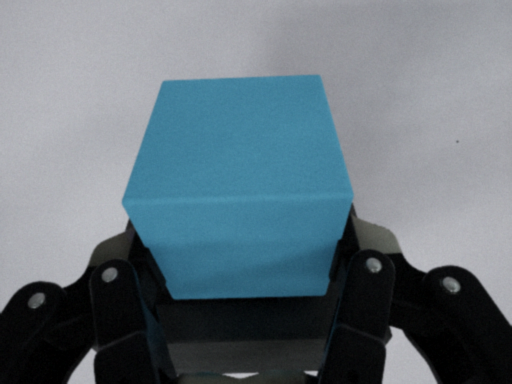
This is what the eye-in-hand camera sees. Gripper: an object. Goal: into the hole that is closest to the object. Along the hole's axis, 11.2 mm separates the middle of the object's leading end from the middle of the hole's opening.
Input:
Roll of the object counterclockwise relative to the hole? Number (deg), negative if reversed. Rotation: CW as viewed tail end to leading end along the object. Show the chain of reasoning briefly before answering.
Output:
Across its leading end, its midline runs from [182, 235] to [315, 231]
Matched to the hole, that would run from [182, 236] to [315, 231]
So it's rolled about 1° clockwise
Answer: -1
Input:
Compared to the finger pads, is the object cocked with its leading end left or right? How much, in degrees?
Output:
0°
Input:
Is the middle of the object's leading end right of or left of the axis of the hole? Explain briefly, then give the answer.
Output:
Leading end at [249, 233], hole at [210, 240]
Gap along the axis ≈ 11.2 mm
Pushed straight in, it lands at [250, 247]
Its miss has a component of 37.9 px right
Scale that way ≈ 2.09 px/mm
Offset = 37.9 / 2.09 = 18.1 mm
Answer: right
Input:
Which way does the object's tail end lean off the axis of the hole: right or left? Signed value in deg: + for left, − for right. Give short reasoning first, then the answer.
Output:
Leading end at [249, 233]
50 mm back along its center line: [241, 149]
If it were straight, that would be at [242, 147]
The difference has a component of 1.9 px left
At about 2.95 px/mm, that's 1.9 / 2.95 = 0.6 mm
Its tail end leans asin(0.6 / 50) = 1° that way, so its leading end points right
Answer: 1
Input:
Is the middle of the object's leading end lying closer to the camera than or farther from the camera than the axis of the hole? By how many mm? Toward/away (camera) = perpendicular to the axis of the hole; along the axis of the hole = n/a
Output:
closer, 8.2 mm
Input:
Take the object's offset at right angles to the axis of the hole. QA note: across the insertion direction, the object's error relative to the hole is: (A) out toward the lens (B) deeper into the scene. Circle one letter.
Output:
A
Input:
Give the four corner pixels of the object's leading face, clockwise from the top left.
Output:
[190, 186], [307, 182], [326, 296], [172, 300]
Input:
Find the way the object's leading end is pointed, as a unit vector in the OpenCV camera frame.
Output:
[0.04, 0.66, 0.75]
